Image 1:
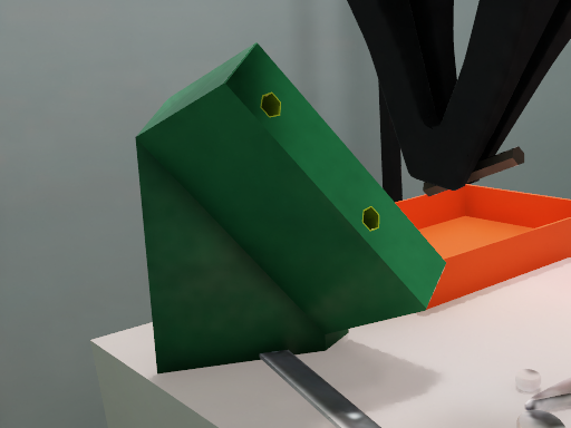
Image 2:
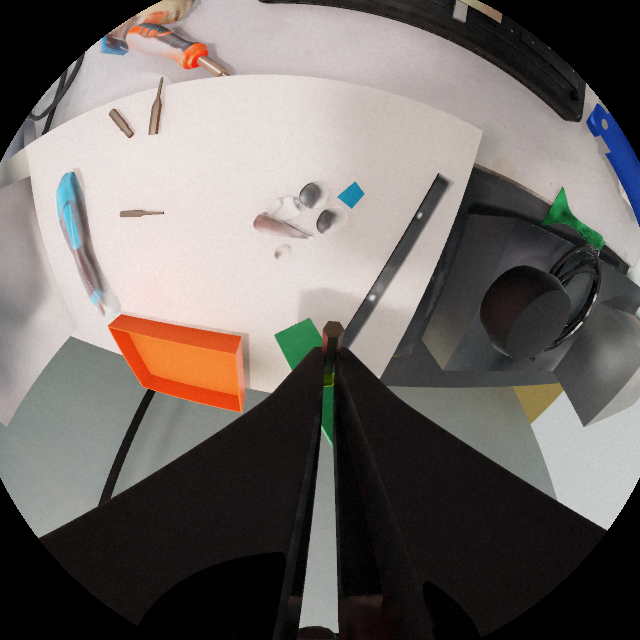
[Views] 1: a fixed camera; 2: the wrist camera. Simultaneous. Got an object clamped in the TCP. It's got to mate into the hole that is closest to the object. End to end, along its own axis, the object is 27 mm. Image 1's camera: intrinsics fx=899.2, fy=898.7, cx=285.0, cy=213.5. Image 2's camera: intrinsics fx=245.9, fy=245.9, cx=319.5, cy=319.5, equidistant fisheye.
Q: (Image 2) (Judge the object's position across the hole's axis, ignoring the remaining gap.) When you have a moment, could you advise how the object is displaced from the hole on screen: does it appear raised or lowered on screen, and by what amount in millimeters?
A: Lowered, 2.3 mm
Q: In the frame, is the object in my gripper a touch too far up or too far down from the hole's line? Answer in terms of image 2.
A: down
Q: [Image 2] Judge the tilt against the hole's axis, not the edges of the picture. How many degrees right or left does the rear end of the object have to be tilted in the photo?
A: 2° left.
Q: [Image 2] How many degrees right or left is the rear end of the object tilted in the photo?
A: 2° right.
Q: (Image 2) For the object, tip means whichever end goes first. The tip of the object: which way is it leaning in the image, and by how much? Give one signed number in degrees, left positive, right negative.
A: 2°
